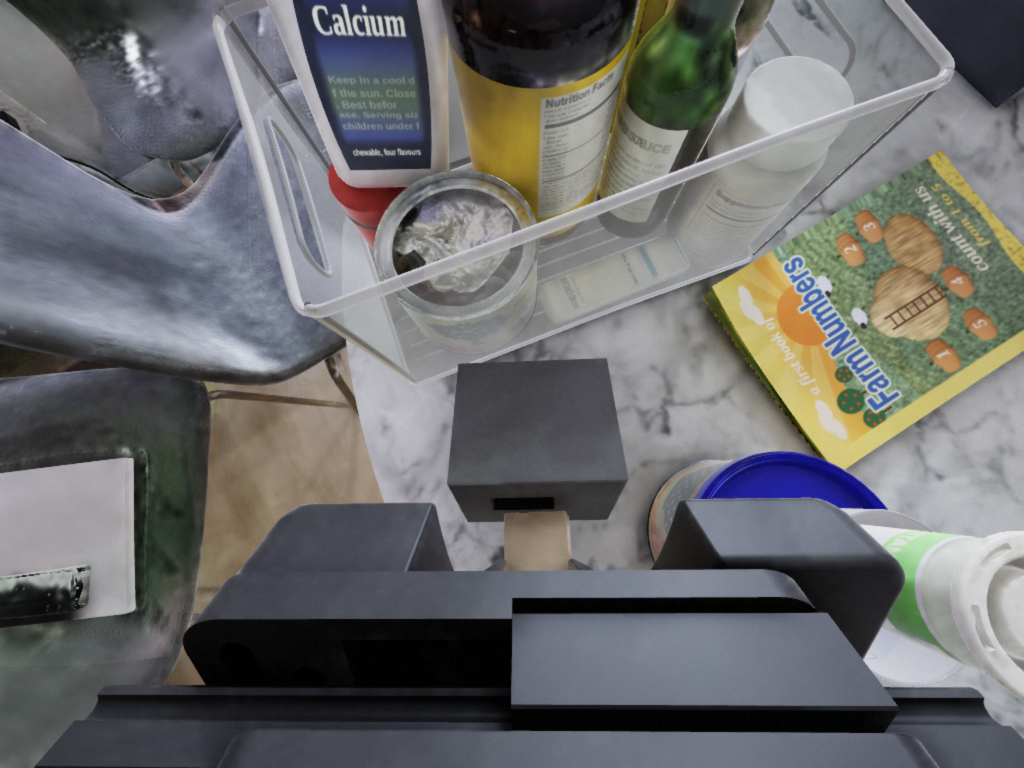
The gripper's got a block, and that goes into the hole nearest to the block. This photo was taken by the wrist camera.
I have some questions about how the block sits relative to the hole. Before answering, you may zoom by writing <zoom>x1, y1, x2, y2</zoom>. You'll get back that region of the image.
<zoom>490, 450, 640, 600</zoom>
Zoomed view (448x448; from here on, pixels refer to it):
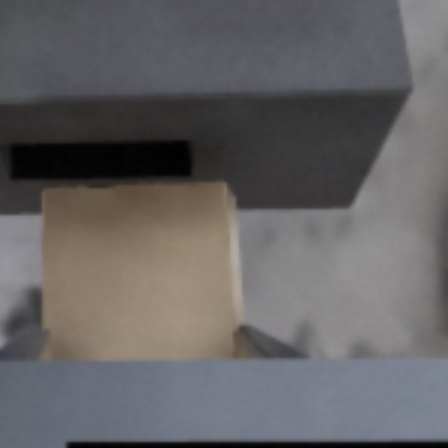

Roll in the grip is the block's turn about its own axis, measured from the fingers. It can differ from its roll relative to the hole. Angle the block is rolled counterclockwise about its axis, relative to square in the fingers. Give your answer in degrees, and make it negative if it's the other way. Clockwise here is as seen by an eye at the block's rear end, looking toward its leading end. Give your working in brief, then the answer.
Across its leading end, its midline runs from (54, 195) to (231, 188)
Square in the fingers, that would run from (51, 192) to (231, 191)
So it's rolled about 10° counterclockwise
So: 10

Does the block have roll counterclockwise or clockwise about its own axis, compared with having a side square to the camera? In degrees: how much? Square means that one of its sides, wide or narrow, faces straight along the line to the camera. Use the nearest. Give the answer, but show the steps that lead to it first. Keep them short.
Across its leading end, its midline runs from (54, 195) to (231, 188)
Square to the camera, that would run from (52, 193) to (231, 190)
So it's rolled about 9° counterclockwise
So: 9° counterclockwise

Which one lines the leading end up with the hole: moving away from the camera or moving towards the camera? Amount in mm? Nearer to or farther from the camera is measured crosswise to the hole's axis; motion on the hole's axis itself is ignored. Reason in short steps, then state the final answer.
Leading end at (141, 191), hole at (98, 161)
Gap along the axis ≈ 4.2 mm
Pushed straight in, it lands at (140, 161)
Its miss has a component of 1.1 px away from the camera
Scale that way ≈ 2.23 px/mm
Offset = 1.1 / 2.23 = 0.5 mm
So: 0.5 mm towards

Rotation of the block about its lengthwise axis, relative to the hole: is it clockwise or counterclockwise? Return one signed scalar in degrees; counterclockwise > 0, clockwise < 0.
9

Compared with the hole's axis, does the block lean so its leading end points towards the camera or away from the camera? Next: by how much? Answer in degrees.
8° towards

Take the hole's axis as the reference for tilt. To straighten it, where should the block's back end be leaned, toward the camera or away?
It should be leaned toward the camera.

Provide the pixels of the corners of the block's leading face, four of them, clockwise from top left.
(42, 187), (226, 180), (235, 195), (65, 202)

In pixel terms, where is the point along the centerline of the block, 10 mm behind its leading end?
(143, 269)

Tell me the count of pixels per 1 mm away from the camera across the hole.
2.2

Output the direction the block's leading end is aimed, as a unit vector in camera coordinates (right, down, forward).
[-0.01, -0.90, 0.44]
